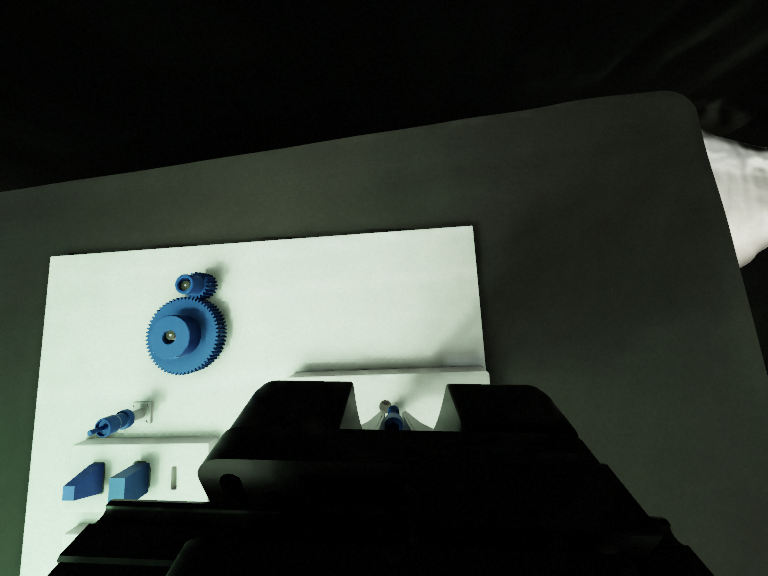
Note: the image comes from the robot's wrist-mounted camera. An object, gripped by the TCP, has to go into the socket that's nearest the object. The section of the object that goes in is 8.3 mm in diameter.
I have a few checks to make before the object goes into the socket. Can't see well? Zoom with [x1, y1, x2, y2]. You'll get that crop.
[340, 360, 440, 460]
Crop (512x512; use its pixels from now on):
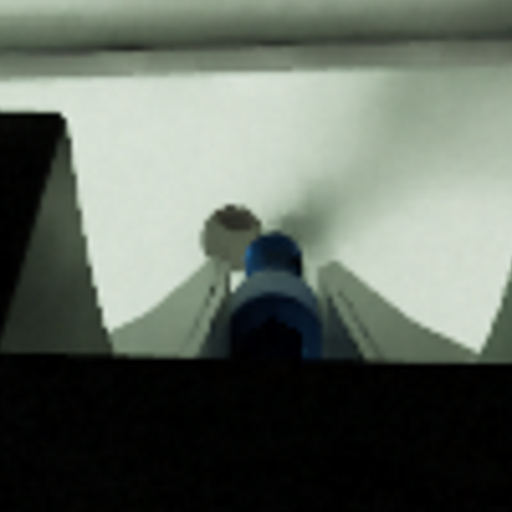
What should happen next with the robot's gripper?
Swing the object's tail end 3.8 degrees further from the camera, pivoting on its leading end. Move the object 6 mm to the left and 2 mm nearer to the camera. Then guide it straight in.
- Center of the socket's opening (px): (233, 239)
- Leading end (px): (273, 261)
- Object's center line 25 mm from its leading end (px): (272, 338)
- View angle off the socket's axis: 22.0 degrees
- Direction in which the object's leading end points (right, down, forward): [0.05, 0.16, 0.99]
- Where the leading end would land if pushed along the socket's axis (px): (273, 257)
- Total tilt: 3.9 degrees
